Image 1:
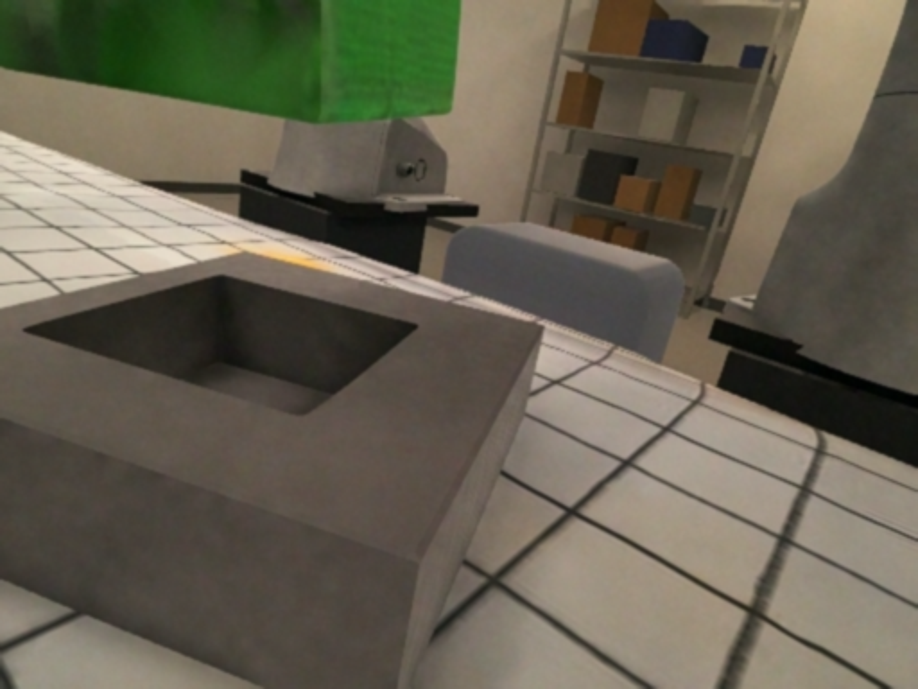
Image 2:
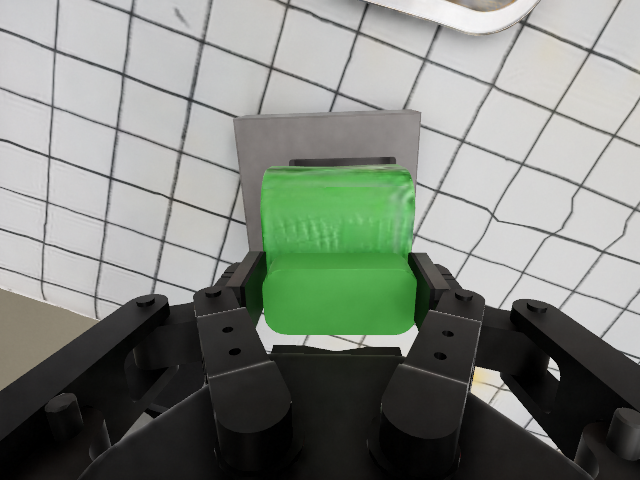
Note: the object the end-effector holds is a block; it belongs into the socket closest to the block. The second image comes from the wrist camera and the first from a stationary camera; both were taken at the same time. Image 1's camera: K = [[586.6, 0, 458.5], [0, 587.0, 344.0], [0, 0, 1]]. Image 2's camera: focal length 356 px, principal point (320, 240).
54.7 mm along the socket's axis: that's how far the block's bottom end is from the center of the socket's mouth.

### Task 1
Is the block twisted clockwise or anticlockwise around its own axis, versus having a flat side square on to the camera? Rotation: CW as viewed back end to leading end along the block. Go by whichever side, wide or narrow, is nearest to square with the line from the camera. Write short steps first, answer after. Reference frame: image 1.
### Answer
Across its leading end, its midline runs from (134, 74) to (405, 120)
Square to the camera, that would run from (84, 75) to (413, 113)
So it's rolled about 34° clockwise
Answer: clockwise
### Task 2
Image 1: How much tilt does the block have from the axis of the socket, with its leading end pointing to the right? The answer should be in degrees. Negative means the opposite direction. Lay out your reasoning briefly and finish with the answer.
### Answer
Leading end at (262, 96)
10 mm back along its center line: (261, 42)
If it were straight, that would be at (265, 43)
The difference has a component of 3.4 px to the left
At about 5.36 px/mm, that's 3.4 / 5.36 = 0.6 mm
Its back end leans asin(0.6 / 10) = 3° that way, so its leading end points to the right
Answer: +3
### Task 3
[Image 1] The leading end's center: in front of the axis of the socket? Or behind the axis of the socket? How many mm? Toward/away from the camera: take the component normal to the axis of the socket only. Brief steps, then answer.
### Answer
Image 1: leading end at (262, 96), socket at (252, 327)
Image 2: leading end at (334, 227), socket at (342, 209)
Let g be the gap along the axis, d the offset away from image 1's camera, and s the offset to the right in image 1
s ≈ -0.6 mm
In image 1 it looks 47.9 mm out along the axis: 0.94 g + 0.35 d = 47.9
In image 2 it looks 9.0 mm out along the axis: 0.31 g + 0.81 d + 0.5 s = 9.0
Solving: g = 54.4 mm, d = -9.4 mm
Answer: 9.4 mm in front
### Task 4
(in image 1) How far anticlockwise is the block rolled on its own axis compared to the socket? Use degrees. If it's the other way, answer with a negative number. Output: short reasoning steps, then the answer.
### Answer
Across its leading end, its midline runs from (134, 74) to (405, 120)
Matched to the socket, that would run from (133, 74) to (406, 120)
So it's rolled about 1° clockwise
Answer: -1
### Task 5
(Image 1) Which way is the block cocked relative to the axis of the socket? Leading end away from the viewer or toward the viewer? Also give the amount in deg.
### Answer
4 degrees away
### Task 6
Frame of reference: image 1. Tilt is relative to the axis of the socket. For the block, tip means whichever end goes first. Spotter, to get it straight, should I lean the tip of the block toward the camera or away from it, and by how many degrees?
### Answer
Toward the camera, 4°
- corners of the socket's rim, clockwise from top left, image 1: (15, 329), (221, 273), (423, 325), (305, 418)
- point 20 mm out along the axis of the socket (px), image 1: (256, 249)
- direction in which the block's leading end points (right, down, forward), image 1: [-0.13, 0.90, 0.42]
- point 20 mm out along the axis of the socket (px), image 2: (342, 219)
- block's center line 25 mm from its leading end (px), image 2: (334, 241)
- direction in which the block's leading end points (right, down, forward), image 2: [0.03, -0.30, 0.95]
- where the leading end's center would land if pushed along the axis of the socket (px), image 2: (335, 197)
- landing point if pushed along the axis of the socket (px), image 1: (249, 340)
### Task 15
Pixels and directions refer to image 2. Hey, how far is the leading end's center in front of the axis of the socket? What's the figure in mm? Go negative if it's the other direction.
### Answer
+8.1
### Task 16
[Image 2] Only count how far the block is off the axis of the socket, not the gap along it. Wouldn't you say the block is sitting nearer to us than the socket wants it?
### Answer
Yes
